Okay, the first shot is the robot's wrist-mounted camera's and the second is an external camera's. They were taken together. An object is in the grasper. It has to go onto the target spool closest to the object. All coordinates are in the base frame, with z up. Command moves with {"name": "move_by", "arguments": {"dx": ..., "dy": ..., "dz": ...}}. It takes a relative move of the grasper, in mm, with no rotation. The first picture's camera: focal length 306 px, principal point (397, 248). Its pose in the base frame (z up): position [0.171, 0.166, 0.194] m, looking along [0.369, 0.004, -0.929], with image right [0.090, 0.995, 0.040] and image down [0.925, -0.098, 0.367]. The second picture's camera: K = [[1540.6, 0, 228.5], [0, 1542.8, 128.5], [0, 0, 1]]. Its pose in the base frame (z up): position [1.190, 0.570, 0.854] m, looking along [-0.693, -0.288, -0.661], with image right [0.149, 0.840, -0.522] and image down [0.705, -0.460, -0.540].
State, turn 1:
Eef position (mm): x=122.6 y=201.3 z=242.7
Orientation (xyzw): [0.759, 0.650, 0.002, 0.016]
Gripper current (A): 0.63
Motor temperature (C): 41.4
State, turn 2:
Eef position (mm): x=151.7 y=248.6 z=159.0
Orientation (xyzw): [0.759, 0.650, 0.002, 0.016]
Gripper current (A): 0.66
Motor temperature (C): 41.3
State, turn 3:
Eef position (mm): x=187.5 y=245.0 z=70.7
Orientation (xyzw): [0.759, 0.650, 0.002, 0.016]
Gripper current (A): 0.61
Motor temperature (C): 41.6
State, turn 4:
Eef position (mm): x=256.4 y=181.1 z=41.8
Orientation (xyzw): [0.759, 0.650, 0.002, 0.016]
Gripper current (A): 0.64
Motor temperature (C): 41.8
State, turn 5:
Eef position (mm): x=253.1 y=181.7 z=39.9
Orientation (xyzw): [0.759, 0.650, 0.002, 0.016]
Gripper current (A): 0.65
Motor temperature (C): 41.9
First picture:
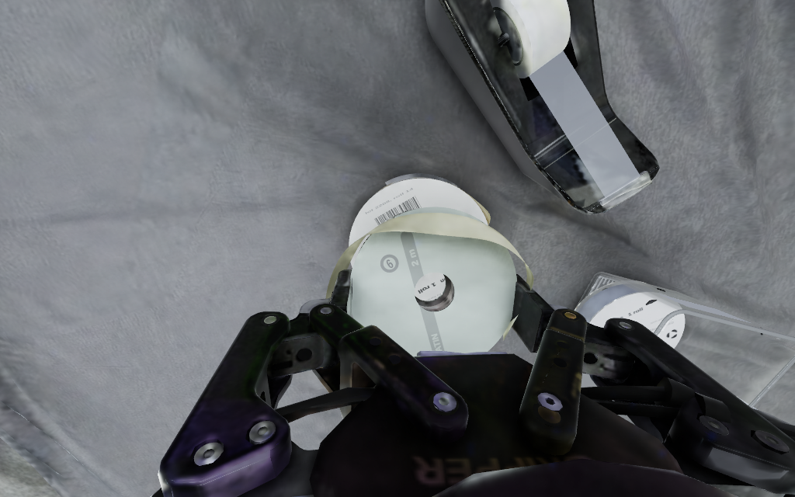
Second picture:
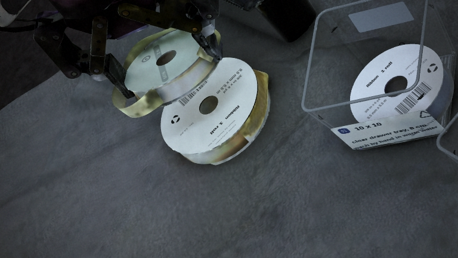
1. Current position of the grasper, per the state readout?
x=253.1 y=181.7 z=39.9
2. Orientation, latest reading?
[0.759, 0.650, 0.002, 0.016]
